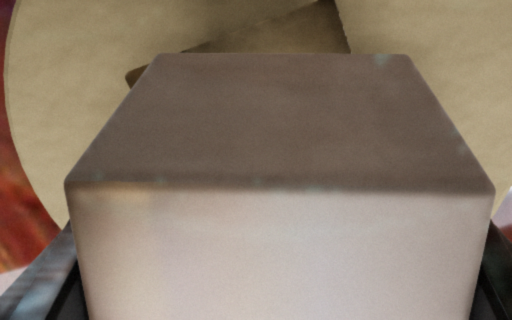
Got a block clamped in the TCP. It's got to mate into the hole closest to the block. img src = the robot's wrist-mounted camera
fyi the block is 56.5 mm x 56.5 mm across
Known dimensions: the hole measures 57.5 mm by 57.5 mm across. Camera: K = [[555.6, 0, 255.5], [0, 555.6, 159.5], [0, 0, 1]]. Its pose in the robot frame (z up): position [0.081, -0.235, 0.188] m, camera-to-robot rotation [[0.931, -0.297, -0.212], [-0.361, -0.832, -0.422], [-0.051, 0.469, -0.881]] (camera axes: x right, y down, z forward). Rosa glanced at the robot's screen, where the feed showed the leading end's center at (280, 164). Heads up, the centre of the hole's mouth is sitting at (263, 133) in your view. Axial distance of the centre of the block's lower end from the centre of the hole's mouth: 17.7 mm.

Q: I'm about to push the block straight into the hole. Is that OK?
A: No. Turn the block 20.5 degrees counterclockwise, as seen from its back end. Shift the block 0.005 m left. Then slide it straight in.
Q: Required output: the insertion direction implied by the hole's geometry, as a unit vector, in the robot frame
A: [0.00, 0.00, -1.00]
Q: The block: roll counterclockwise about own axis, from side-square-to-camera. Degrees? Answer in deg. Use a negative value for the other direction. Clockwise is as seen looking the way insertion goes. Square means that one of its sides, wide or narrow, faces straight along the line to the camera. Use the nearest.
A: 1.2
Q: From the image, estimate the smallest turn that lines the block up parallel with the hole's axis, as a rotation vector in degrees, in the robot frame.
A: [1, 0, 0]
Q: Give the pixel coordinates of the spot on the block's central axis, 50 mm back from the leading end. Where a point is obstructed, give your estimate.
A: (275, 305)
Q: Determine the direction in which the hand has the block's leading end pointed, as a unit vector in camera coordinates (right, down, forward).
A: [0.05, -0.46, 0.89]
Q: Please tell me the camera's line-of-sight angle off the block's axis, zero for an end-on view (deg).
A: 27.6 degrees
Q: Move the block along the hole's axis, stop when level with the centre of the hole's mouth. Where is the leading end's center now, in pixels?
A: (281, 133)
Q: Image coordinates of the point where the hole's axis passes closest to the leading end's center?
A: (261, 164)
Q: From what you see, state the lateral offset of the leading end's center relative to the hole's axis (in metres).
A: 0.005 m
